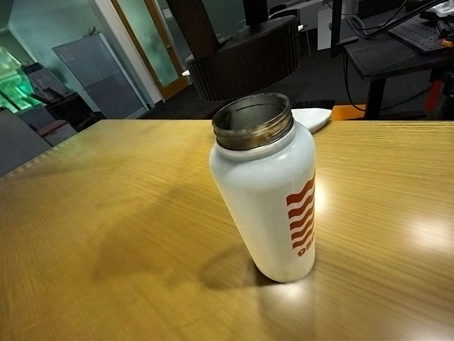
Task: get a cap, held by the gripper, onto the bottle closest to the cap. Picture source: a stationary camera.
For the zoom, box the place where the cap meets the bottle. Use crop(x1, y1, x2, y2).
crop(190, 0, 400, 210)
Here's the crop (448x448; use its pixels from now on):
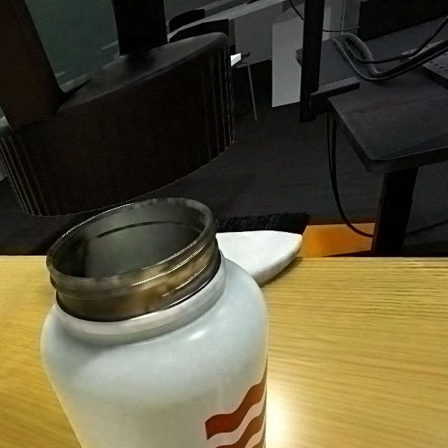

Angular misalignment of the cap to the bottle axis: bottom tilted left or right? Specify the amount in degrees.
right, 1 deg

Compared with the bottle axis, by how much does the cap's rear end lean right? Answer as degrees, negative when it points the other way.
-1

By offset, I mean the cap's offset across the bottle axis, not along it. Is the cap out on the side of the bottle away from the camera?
Yes

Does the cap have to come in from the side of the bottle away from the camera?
Yes
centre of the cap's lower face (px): (120, 167)
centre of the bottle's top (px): (124, 233)
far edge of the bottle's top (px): (118, 205)
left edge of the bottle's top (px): (45, 257)
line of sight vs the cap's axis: 76 deg
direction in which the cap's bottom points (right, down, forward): [0.32, 0.73, 0.60]
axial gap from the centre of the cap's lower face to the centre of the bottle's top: 20.5 mm
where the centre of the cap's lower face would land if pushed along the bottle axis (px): (133, 228)
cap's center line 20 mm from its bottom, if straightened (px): (103, 94)
